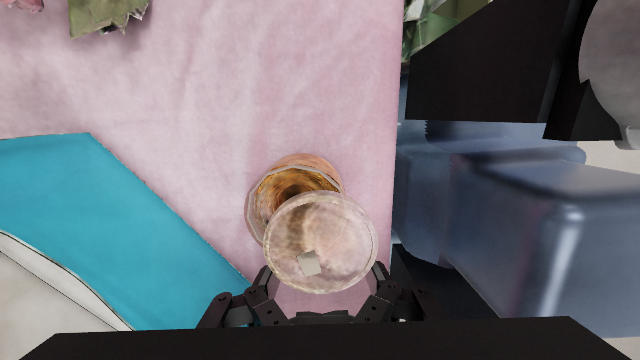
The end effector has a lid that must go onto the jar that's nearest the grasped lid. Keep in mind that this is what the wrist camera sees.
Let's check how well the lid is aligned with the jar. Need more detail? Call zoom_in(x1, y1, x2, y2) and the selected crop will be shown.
zoom_in(200, 100, 460, 360)
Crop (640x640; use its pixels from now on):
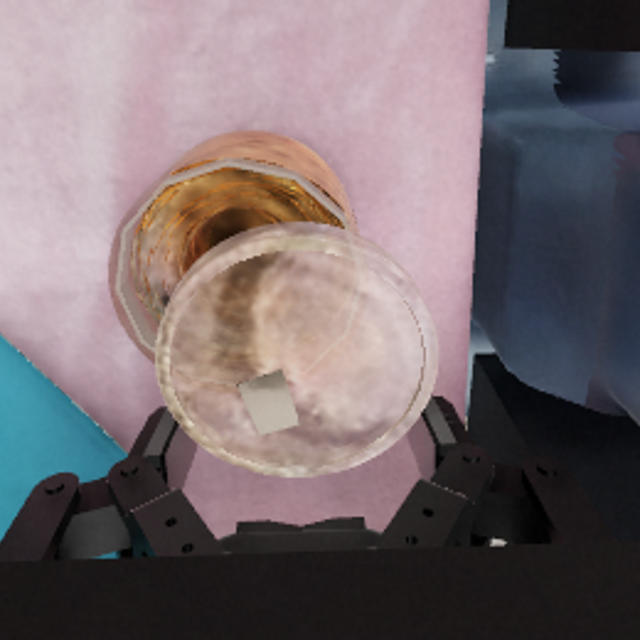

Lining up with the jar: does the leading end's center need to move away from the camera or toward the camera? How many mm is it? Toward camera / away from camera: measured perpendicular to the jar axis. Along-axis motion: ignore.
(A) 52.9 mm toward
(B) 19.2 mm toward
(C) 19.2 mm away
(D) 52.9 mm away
B

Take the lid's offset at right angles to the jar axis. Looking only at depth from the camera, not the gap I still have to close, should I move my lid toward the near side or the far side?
Toward the near side.
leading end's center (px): (296, 347)
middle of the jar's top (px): (239, 283)
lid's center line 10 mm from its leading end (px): (297, 365)
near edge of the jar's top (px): (249, 163)
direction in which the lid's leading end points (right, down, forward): [-0.01, -0.30, 0.95]
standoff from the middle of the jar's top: 3.3 mm
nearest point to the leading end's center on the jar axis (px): (238, 288)
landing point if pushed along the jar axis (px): (296, 341)
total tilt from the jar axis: 1.1°
